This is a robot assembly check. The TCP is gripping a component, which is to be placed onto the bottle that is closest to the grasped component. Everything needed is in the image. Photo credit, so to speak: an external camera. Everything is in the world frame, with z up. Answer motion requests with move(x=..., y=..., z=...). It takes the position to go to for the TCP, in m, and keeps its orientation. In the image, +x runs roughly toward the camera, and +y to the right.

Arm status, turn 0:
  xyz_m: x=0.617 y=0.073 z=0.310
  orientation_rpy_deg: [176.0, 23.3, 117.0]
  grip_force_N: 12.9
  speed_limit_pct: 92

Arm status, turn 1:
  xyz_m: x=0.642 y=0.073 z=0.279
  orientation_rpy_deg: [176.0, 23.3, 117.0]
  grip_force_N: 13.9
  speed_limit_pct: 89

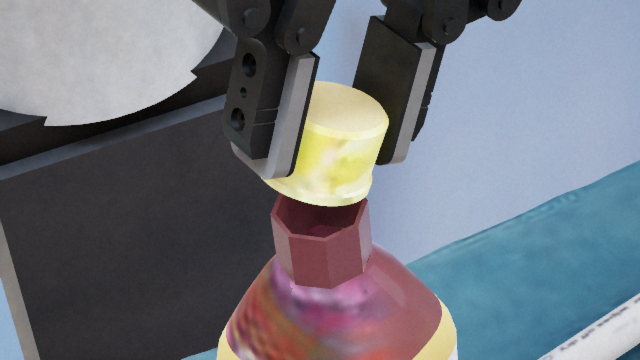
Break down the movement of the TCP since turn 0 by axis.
x=0.025 y=0.000 z=-0.031
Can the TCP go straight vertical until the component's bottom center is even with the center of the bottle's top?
move(x=0.642, y=0.073, z=0.266)
